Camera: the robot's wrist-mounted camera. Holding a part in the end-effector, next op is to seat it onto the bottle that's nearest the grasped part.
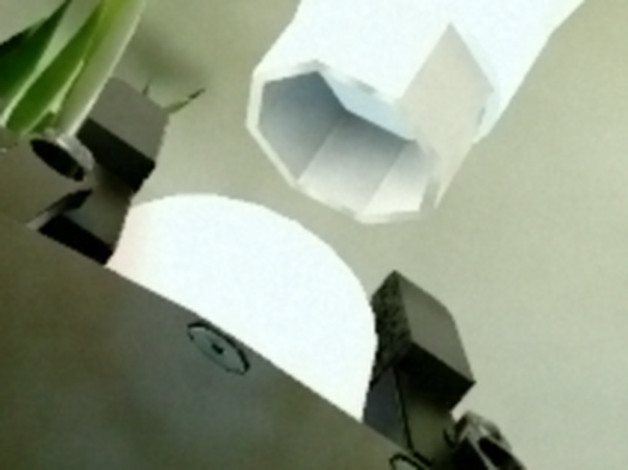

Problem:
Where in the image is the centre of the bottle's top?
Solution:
(341, 146)

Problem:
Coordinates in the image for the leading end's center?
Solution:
(222, 321)

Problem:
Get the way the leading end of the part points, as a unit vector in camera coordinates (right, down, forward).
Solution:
[0.24, -0.51, 0.83]

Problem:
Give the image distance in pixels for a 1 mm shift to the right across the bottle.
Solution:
9.3

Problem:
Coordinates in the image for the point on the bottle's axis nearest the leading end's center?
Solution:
(223, 322)

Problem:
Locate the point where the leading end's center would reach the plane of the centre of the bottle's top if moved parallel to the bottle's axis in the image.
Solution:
(340, 145)

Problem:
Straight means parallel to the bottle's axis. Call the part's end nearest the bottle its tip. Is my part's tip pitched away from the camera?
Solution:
Yes.
